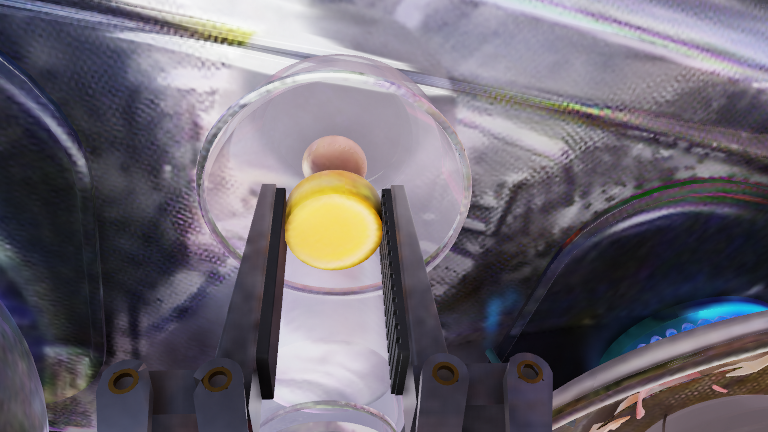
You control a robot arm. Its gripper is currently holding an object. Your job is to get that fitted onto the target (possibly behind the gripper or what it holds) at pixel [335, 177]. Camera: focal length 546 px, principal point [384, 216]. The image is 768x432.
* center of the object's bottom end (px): [334, 208]
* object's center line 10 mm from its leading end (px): [333, 226]
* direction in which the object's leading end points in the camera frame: [-0.06, -0.58, 0.81]
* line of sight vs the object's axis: 35 deg
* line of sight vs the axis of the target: 34 deg
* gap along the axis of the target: 19.4 mm
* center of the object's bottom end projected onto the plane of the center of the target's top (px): [335, 176]
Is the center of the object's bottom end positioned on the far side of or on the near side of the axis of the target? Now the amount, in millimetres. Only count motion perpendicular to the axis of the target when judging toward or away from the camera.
near side, 0.3 mm
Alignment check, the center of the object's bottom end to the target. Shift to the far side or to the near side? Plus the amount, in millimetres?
far side, 0.3 mm
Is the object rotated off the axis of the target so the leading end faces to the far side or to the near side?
far side
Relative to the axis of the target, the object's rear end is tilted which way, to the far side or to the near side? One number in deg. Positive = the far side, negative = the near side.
-3
